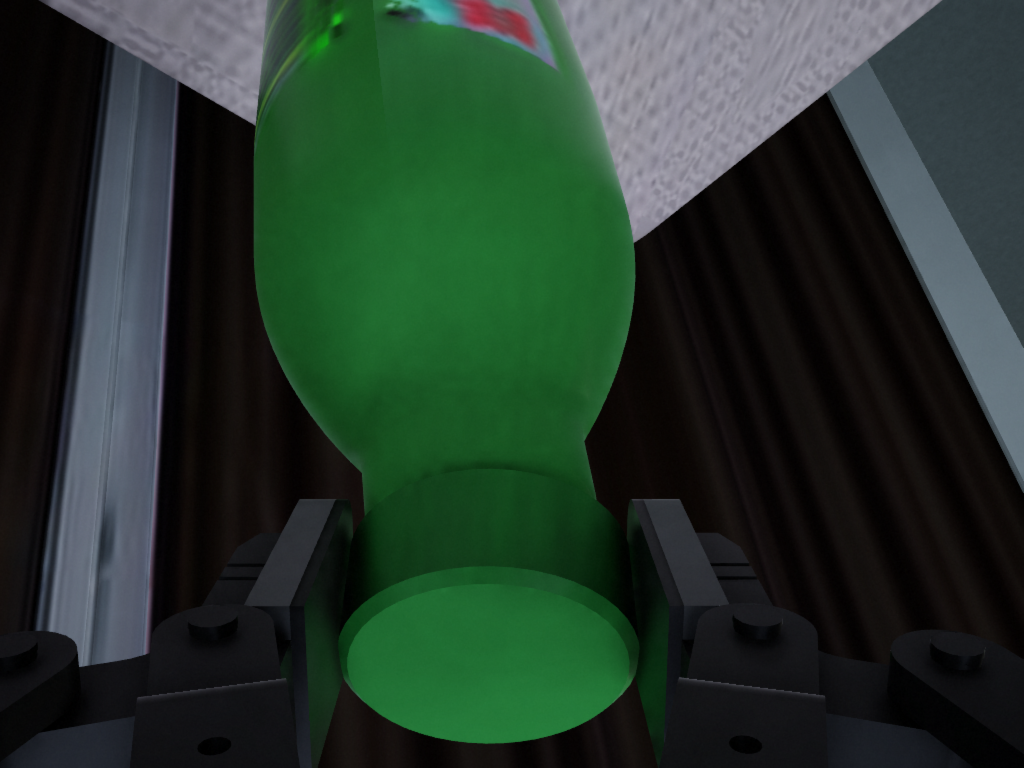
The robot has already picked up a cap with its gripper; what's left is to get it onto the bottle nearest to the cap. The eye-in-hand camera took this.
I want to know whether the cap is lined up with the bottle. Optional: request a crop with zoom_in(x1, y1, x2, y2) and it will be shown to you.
zoom_in(310, 338, 740, 768)
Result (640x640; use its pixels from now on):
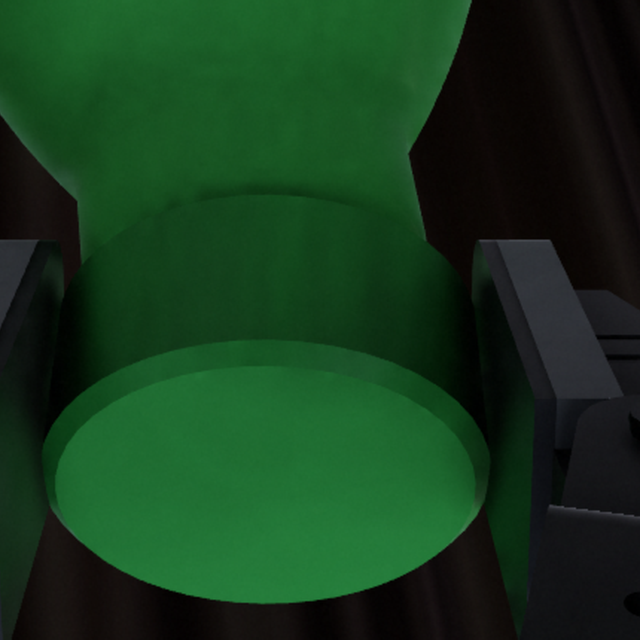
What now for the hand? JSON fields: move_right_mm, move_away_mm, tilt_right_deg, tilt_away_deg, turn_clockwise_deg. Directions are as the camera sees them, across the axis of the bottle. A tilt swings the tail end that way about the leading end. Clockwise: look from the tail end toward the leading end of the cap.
{"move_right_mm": -0.2, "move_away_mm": -0.3, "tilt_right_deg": 7, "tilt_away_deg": 10, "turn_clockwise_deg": 0}
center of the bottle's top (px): (259, 290)
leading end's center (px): (267, 337)
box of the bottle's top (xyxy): [89, 194, 425, 372]
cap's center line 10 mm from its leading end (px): (266, 424)
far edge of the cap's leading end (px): (280, 457)
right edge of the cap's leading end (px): (476, 326)
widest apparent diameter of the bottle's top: 339 px
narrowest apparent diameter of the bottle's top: 171 px
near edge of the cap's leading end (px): (252, 194)
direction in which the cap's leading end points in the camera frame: [0.00, -0.68, 0.74]
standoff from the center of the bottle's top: 5.1 mm
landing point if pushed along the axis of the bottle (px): (261, 291)
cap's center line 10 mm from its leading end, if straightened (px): (281, 432)
